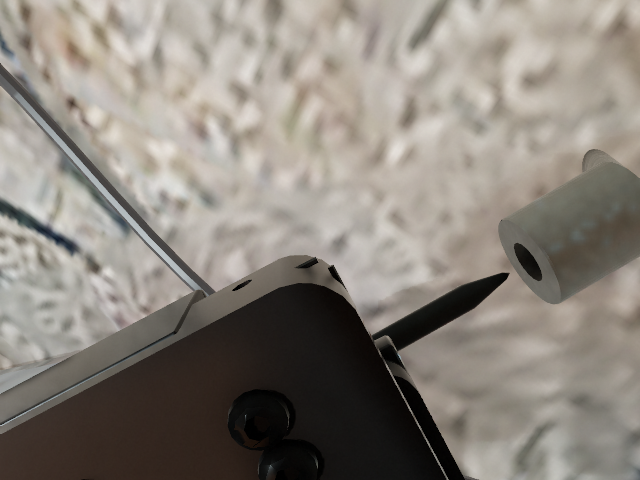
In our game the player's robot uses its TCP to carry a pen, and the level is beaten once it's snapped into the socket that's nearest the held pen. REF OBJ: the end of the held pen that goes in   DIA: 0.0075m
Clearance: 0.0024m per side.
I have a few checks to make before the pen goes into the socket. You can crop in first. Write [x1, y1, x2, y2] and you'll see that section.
[410, 190, 590, 370]
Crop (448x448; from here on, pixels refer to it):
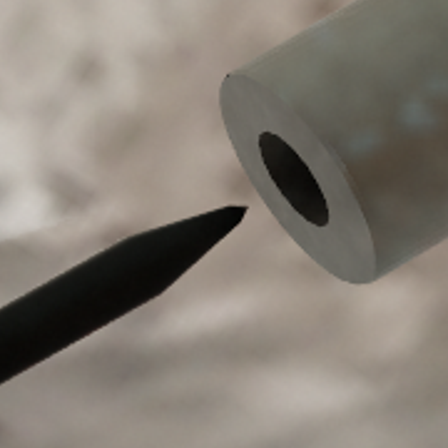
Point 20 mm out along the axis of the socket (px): (139, 268)

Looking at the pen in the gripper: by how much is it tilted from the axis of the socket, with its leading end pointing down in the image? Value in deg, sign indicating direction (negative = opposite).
0.8
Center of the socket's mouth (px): (293, 179)
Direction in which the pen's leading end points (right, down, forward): [0.87, -0.48, 0.03]
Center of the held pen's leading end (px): (249, 205)

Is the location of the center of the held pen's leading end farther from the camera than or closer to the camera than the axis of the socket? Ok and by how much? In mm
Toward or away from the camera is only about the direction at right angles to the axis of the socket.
Farther, 3.0 mm

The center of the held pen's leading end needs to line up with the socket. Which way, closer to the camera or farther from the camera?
Closer
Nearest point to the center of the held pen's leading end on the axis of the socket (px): (255, 200)
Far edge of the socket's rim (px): (277, 188)
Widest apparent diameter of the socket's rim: 113 px
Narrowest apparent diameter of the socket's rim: 36 px
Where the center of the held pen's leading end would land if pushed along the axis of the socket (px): (286, 184)
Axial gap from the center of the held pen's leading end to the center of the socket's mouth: 4.9 mm
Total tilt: 0.8 deg
